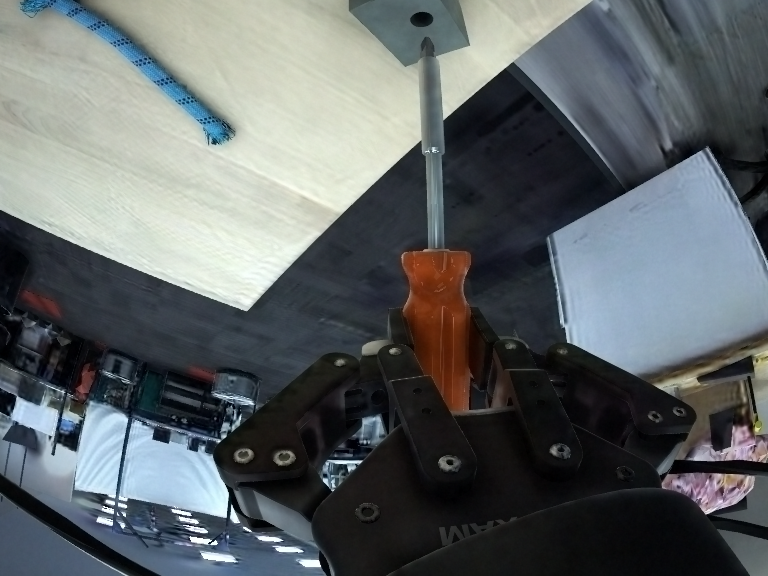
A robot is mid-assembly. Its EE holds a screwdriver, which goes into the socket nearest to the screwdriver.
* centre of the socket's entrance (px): (421, 19)
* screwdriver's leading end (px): (426, 37)
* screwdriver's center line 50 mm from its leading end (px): (432, 130)
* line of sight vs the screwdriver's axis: 56.3°
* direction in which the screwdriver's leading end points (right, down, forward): [-0.02, -1.00, -0.07]
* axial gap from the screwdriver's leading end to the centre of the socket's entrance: 0.019 m
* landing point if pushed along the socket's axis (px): (422, 12)
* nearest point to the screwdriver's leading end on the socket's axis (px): (425, 45)
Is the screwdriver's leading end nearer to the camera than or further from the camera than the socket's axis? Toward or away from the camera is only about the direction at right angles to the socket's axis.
nearer
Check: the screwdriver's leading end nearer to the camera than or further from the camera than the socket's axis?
nearer
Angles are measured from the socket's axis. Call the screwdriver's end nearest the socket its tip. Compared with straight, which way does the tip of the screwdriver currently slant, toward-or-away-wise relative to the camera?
Toward the camera
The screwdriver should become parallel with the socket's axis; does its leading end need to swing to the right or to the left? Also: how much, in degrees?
left, 3.7°
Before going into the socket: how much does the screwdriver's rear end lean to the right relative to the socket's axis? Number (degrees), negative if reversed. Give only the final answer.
-3.7
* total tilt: 9.3°
